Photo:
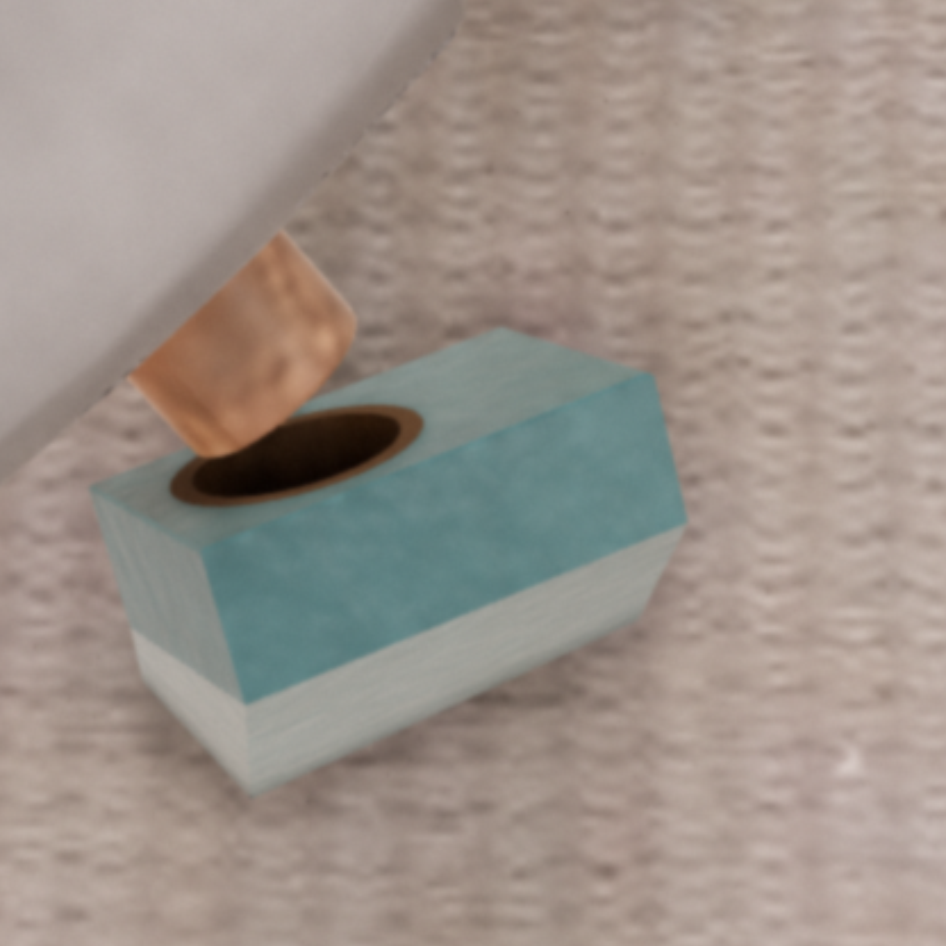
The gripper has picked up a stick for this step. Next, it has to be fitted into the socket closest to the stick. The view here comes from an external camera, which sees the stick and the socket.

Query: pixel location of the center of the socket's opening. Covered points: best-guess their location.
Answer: x=296, y=454
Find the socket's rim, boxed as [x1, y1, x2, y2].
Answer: [192, 413, 400, 497]
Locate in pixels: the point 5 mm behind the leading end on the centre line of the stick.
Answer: x=251, y=356
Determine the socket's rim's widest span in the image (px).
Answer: 216 px
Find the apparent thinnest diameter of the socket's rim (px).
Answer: 63 px
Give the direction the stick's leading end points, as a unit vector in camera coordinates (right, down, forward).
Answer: [0.64, 0.68, 0.35]
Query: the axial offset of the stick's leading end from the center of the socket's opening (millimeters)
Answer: 9.1 mm
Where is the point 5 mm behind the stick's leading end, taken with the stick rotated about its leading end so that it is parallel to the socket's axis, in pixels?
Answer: x=266, y=347
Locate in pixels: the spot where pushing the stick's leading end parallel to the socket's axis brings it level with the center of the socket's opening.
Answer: x=295, y=453
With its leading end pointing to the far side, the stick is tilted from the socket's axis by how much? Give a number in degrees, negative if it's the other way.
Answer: 4.4
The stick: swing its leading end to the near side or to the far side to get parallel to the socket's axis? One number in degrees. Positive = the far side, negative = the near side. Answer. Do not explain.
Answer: -4.4
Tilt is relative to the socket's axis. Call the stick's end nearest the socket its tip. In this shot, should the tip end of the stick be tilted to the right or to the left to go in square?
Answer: It should be tilted to the left.
